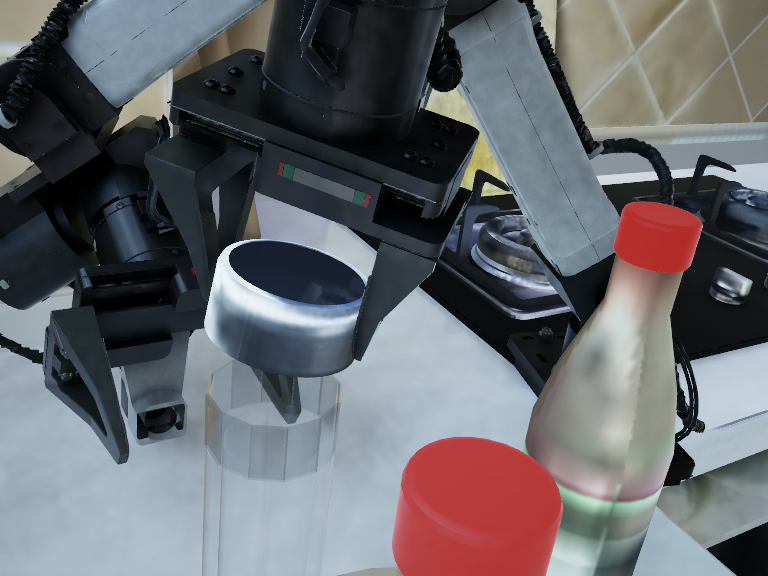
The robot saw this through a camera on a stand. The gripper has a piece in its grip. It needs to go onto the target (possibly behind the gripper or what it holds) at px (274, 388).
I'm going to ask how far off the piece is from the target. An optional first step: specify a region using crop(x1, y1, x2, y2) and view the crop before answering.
crop(170, 200, 460, 490)
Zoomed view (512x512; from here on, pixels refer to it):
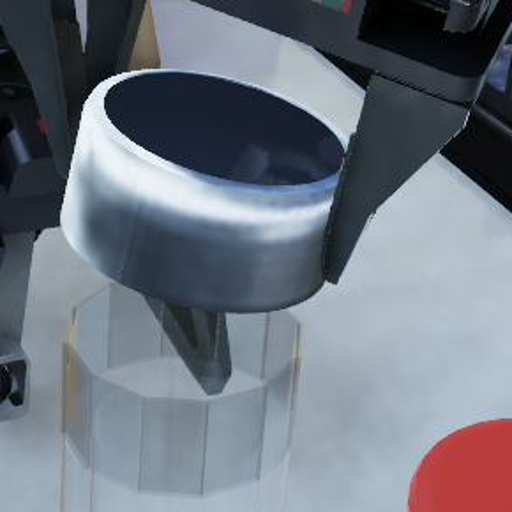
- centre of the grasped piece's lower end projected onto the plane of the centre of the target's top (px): (191, 323)
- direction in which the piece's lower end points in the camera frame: [-0.27, 0.88, 0.38]
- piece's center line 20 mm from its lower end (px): (215, 166)

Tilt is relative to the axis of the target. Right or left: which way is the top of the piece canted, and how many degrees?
Right, 9 degrees

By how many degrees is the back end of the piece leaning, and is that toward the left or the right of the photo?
9°, toward the right.

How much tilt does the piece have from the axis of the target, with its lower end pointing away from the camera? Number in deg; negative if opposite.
-1

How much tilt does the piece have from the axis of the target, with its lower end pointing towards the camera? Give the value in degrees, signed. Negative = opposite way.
1
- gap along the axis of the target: 24.9 mm
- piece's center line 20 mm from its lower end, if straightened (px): (202, 165)

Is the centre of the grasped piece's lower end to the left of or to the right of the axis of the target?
right

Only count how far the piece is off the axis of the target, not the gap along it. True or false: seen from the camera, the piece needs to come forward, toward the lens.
True
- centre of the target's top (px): (184, 332)
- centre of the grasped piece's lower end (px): (197, 238)
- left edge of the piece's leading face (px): (61, 210)
